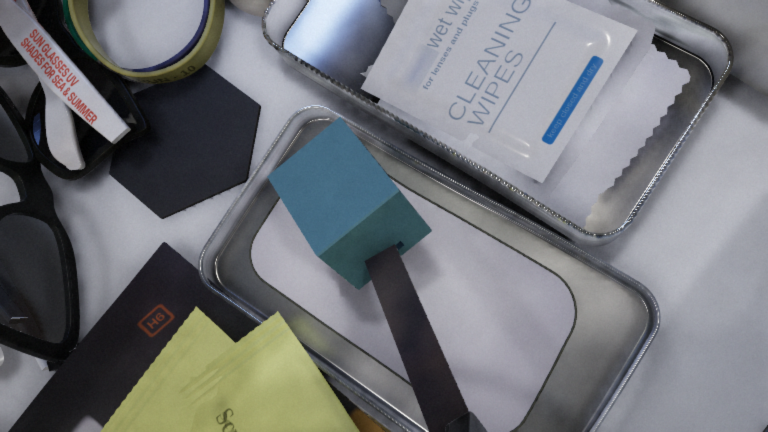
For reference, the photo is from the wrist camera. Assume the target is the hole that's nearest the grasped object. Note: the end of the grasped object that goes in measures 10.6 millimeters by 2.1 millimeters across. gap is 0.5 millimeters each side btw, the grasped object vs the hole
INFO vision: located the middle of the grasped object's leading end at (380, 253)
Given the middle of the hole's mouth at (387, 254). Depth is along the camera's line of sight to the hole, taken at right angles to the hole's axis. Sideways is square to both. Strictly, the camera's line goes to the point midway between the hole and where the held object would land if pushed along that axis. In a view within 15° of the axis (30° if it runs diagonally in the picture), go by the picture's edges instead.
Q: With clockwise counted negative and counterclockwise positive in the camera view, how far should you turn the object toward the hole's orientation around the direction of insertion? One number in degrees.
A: +7°

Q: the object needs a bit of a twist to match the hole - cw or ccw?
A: ccw

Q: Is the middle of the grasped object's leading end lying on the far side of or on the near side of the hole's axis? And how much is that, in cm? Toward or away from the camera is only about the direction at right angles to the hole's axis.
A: 0.34 cm to the near side

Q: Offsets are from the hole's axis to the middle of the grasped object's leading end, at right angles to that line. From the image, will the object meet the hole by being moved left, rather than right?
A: No

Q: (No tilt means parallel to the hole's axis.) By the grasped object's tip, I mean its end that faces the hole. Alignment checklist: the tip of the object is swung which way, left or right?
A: right

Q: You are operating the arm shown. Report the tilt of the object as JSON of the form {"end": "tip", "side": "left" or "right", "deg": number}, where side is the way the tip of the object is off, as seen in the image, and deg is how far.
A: {"end": "tip", "side": "right", "deg": 10}

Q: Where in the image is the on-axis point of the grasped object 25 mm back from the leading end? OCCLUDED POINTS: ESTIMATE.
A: (408, 321)

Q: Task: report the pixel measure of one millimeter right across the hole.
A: 3.3

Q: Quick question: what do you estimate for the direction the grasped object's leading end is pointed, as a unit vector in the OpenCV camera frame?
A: [-0.32, -0.71, 0.62]

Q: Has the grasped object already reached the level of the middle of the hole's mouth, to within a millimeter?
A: Yes

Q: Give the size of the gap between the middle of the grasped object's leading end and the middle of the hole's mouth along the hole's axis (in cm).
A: 0.04

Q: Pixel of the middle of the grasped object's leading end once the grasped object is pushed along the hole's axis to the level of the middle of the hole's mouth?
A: (379, 252)
